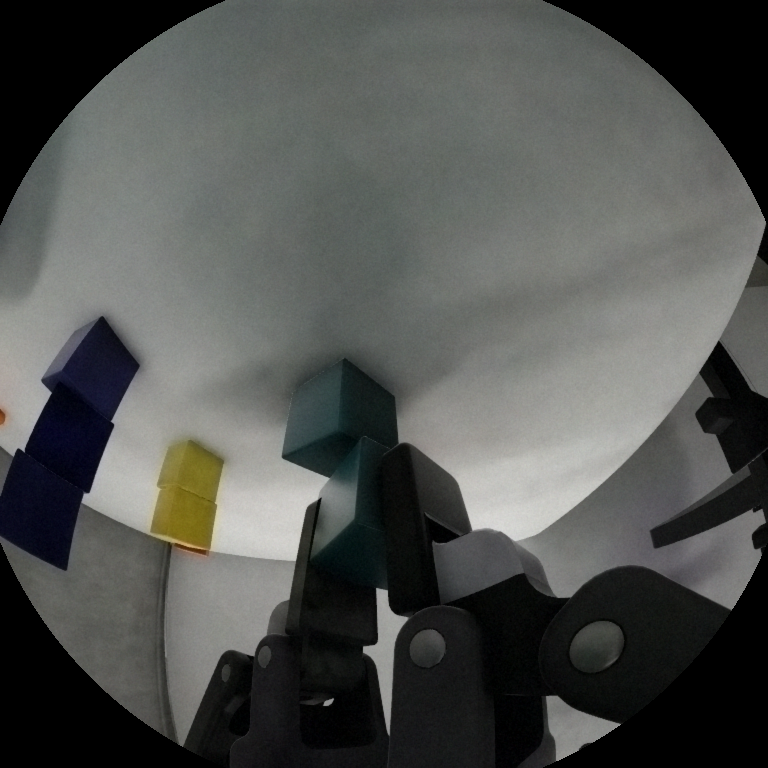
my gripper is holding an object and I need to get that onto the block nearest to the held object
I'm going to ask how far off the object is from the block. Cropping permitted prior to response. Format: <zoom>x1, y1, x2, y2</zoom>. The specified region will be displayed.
<zoom>240, 300, 580, 640</zoom>
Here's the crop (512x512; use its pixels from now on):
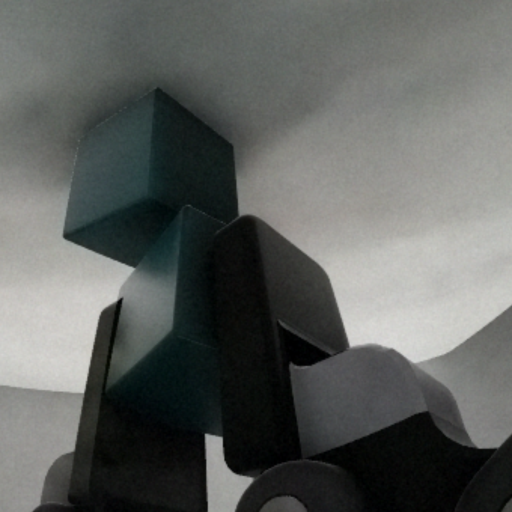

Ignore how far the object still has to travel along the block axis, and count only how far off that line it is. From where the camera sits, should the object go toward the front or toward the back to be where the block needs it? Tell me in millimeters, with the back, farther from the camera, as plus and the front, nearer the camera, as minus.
+1 mm

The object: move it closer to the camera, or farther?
Farther

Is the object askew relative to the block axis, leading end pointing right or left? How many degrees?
Right, 3°

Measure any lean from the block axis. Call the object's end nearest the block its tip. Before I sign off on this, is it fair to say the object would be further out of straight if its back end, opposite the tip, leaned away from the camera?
No

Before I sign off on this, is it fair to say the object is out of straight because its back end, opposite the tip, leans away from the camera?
No

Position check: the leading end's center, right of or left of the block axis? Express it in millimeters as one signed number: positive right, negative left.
11

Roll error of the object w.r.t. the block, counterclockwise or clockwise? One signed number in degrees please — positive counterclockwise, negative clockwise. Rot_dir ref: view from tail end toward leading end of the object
18

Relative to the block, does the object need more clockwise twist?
Yes.

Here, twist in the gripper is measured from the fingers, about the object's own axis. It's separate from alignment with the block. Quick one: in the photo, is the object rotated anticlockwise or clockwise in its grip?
It's rotated anticlockwise in its grip.

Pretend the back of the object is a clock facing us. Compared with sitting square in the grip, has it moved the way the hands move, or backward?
It has moved backward, 15°.
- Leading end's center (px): [210, 276]
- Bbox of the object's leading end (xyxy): [118, 201, 307, 331]
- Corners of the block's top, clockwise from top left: [59, 238], [150, 196], [244, 246], [151, 276]
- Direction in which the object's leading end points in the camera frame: [-0.01, -0.45, 0.89]
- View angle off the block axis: 65°
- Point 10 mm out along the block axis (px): [149, 292]
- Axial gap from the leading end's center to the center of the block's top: 7 mm
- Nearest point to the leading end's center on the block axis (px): [150, 278]
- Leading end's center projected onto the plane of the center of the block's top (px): [208, 242]
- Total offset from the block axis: 11 mm
